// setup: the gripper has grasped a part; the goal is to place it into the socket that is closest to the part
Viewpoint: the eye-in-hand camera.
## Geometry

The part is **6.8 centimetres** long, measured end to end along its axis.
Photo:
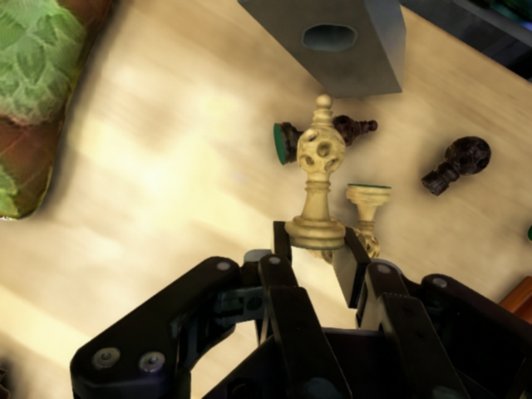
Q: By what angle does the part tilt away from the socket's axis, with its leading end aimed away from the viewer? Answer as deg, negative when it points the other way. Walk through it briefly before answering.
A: If it were straight, the part would be seen about 71° from end-on
It's seen about 76° from end-on
Its rear end leans 76 - 71 = 5° away from the viewer, so its leading end points toward the viewer
Final answer: -5
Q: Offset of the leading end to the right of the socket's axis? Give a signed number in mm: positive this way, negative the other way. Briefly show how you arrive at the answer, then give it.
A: Leading end at (324, 94), socket at (328, 38)
Gap along the axis ≈ 25.5 mm
Pushed straight in, it lands at (328, 38)
Its miss has a component of 0.2 px to the left
Scale that way ≈ 2.24 px/mm
Offset = 0.2 / 2.24 = 0.1 mm
Final answer: -0.1
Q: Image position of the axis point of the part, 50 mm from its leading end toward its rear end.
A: (317, 204)
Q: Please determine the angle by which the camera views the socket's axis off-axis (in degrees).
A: 63°
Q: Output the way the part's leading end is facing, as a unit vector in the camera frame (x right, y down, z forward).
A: [0.06, -1.00, -0.07]
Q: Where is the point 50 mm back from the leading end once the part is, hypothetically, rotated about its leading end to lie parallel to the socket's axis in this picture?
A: (317, 205)
